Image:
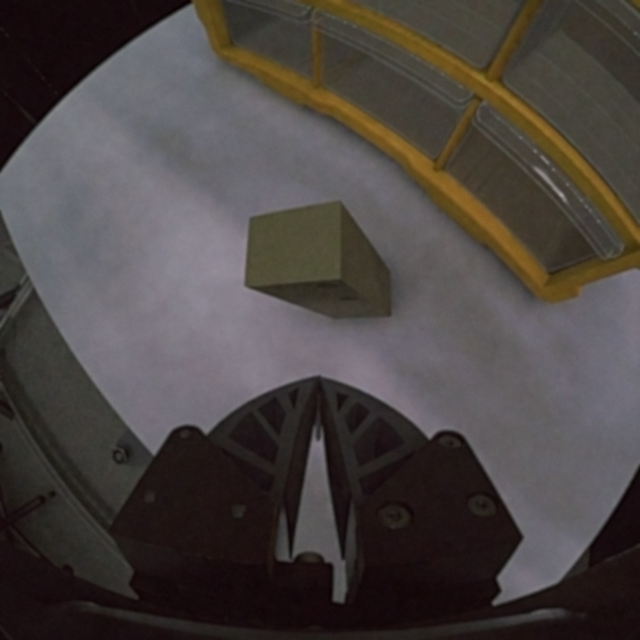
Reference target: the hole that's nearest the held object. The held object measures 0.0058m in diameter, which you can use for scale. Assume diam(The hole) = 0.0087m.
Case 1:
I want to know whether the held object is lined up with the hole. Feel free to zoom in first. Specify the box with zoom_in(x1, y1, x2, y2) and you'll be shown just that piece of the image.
zoom_in(190, 230, 440, 480)
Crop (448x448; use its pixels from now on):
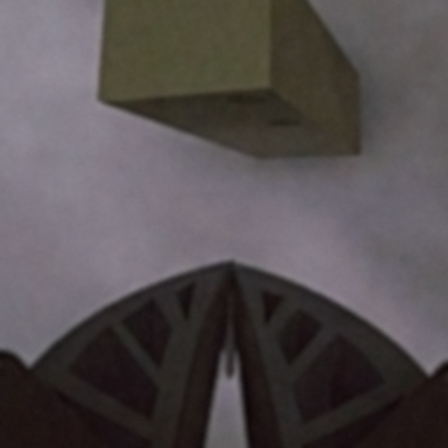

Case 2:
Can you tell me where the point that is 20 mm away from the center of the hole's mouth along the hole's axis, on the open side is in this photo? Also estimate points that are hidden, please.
(245, 194)

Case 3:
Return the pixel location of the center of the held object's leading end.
(231, 265)

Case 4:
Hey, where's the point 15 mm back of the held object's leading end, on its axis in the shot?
(230, 335)

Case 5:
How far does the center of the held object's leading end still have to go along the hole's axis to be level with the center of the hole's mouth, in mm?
34.9 mm

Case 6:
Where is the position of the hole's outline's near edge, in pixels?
(247, 95)

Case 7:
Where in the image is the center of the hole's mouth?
(247, 100)

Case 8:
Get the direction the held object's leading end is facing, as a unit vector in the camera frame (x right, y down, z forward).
[0.02, -0.99, 0.12]

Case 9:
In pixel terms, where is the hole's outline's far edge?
(246, 104)

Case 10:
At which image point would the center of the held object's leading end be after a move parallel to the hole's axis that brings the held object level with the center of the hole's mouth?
(234, 102)
